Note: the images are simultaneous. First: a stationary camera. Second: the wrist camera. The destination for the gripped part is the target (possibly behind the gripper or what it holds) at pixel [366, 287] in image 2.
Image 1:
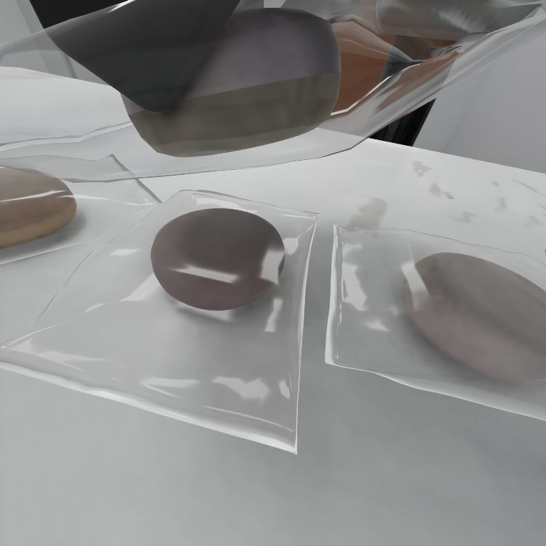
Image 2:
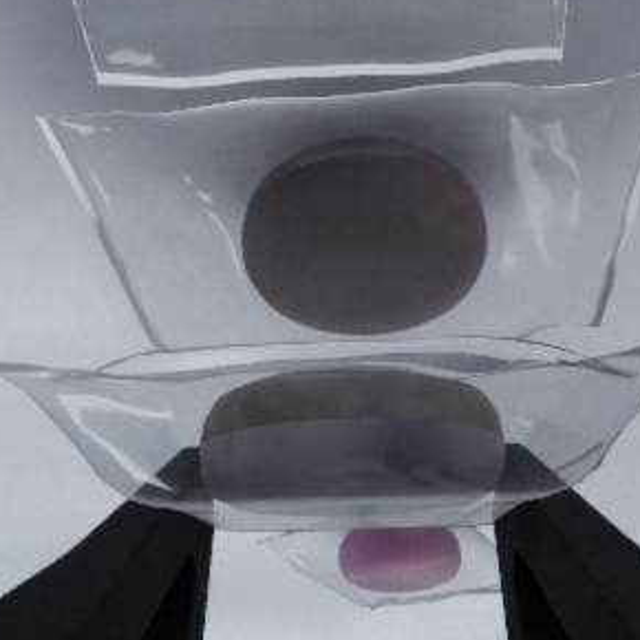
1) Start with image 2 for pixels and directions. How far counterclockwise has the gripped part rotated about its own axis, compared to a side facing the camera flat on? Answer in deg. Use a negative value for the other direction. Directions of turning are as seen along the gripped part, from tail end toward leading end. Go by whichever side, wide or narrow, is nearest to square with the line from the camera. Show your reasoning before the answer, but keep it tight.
Across its leading end, its midline runs from (173, 391) to (528, 381)
Square to the camera, that would run from (172, 390) to (527, 382)
So it's rolled about 2° counterclockwise
So: +2
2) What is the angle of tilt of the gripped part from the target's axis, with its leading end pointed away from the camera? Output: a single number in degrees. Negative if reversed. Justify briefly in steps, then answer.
If it were straight, the gripped part would be seen about 60° from end-on
It's seen about 76° from end-on
Its tail end leans 76 - 60 = 16° away from the camera, so its leading end points towards the camera
So: -16
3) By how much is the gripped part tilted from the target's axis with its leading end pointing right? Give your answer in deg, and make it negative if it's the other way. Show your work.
Leading end at (349, 386)
10 mm back along its center line: (351, 456)
If it were straight, that would be at (351, 450)
The difference has a component of 0.3 px left
At about 7.3 px/mm, that's 0.3 / 7.3 = 0.0 mm
Its tail end leans asin(0.0 / 10) = 0° that way
So: 0
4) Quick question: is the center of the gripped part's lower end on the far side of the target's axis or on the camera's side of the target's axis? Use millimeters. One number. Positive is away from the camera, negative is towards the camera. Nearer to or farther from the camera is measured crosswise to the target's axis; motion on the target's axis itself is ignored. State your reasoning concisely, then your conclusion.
Image 2: leading end at (349, 386), target at (366, 287)
Image 1: leading end at (243, 147), target at (220, 229)
Let g be the gap along the axis, d the offset away from image 2's camera, and s the offset to the right in image 2
s ≈ -3.1 mm
In image 2 it looks 14.1 mm out along the axis: 0.8 g + 0.6 d + 0.01 s = 14.1
In image 1 it looks 6.6 mm across the axis (right is positive): -0.89 d - 0.46 s = 6.6
Solving: g = 22.0 mm, d = -5.8 mm
So: -5.8
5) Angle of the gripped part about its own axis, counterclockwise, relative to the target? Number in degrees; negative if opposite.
-2
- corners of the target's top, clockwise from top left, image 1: (75, 259), (184, 184), (309, 210), (289, 311)
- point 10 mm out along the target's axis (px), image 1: (218, 196)
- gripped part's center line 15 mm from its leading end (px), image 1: (224, 57)
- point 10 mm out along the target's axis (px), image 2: (369, 338)
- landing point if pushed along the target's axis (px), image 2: (347, 265)
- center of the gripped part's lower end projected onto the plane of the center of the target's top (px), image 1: (242, 228)
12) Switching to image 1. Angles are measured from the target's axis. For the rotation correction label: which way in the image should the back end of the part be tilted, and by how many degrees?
Right, 14°
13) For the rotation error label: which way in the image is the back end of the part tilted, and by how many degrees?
Left, 14°
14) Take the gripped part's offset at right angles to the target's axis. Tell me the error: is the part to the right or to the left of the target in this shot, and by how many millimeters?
To the right, 6.6 millimeters
